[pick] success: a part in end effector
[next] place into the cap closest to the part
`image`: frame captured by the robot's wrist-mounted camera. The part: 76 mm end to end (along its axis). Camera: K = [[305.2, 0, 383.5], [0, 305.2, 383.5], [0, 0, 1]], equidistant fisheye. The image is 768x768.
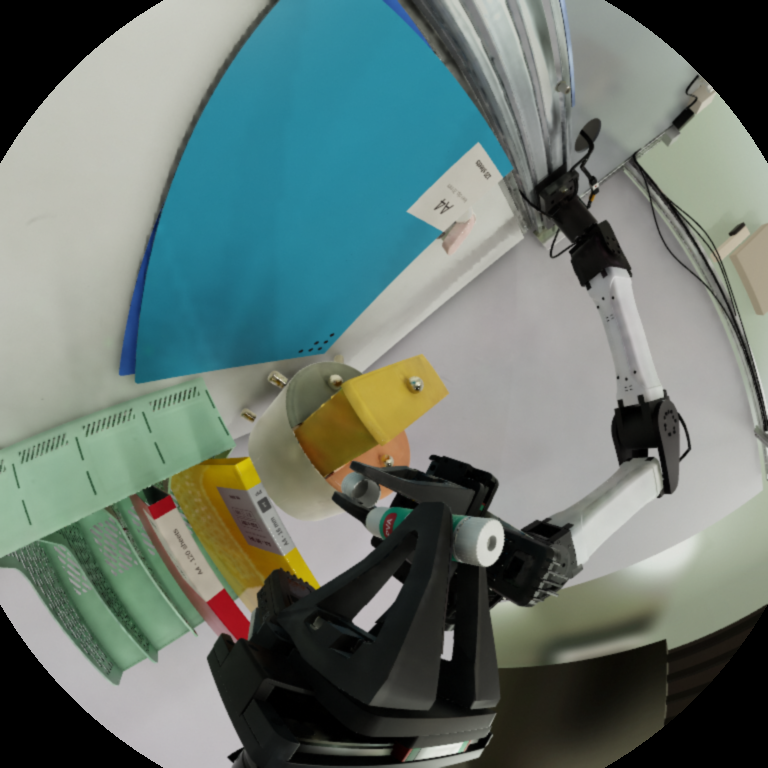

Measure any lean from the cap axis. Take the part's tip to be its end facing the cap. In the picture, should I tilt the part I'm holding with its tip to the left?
No
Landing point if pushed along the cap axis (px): [364, 510]
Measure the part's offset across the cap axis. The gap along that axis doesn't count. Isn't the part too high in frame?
No
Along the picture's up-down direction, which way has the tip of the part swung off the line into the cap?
Downward
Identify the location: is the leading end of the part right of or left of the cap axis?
Left
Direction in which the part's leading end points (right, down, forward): [-0.58, 0.22, 0.78]
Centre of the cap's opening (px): [366, 494]
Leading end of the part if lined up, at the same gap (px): [379, 503]
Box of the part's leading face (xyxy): [364, 507, 388, 534]
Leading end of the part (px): [376, 520]
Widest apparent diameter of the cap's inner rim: 29 px
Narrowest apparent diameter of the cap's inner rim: 26 px
